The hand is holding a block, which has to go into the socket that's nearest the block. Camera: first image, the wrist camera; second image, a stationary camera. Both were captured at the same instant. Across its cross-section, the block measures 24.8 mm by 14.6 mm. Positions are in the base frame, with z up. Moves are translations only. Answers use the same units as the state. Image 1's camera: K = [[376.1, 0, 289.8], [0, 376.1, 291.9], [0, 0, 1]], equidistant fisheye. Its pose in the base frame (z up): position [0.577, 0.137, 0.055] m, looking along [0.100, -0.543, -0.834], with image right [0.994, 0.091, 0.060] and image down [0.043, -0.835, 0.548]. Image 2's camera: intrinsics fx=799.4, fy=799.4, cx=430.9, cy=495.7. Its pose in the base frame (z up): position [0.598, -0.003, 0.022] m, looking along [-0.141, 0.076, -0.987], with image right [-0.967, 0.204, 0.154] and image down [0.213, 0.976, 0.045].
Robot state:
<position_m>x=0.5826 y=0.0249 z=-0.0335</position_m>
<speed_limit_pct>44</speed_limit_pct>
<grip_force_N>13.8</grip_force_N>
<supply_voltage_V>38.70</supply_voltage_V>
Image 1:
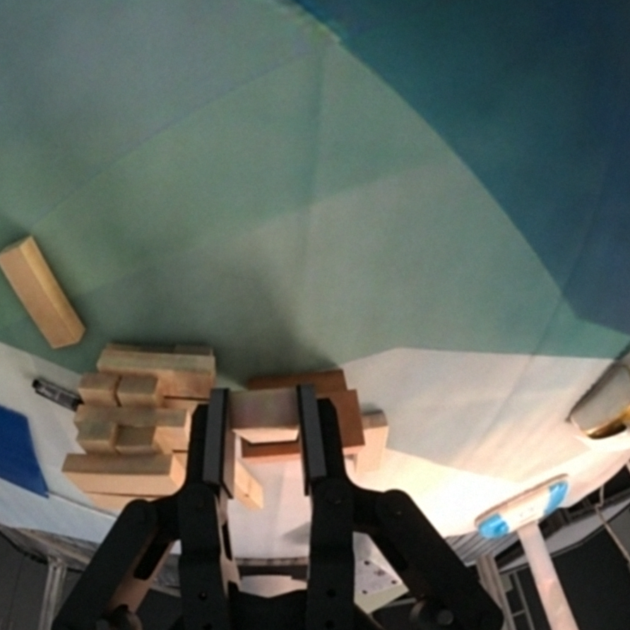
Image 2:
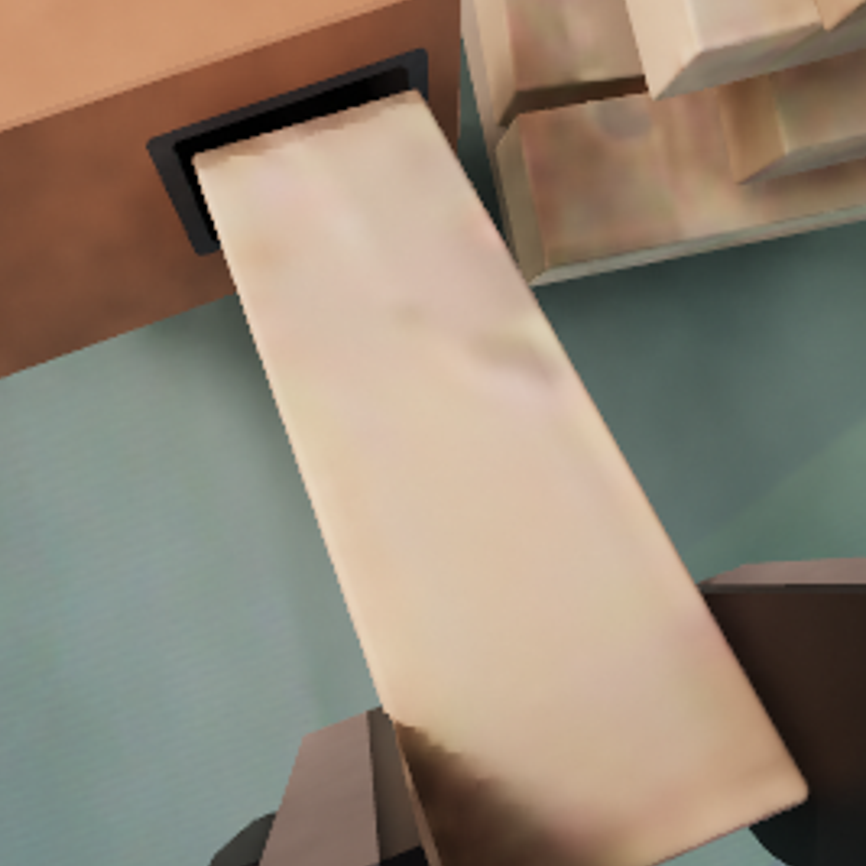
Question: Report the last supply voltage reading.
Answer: 38.70 V
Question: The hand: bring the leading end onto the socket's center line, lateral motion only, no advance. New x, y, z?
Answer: x=0.5833 y=0.0251 z=-0.0337
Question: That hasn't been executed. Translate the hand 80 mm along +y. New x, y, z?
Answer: x=0.5826 y=0.1049 z=-0.0335
